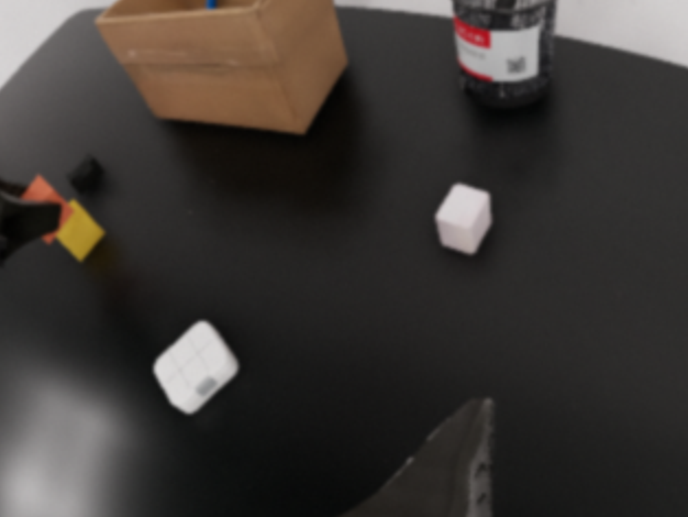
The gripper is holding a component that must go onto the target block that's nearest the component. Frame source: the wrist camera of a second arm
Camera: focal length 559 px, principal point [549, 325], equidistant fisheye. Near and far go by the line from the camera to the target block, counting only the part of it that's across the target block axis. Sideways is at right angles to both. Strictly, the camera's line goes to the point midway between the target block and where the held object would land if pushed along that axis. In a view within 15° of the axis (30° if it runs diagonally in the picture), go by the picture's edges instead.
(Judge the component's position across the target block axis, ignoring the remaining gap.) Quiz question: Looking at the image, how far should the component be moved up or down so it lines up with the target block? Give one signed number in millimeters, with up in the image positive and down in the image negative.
+7.6 mm
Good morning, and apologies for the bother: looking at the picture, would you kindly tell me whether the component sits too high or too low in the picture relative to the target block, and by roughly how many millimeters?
Too low, by 7.6 mm
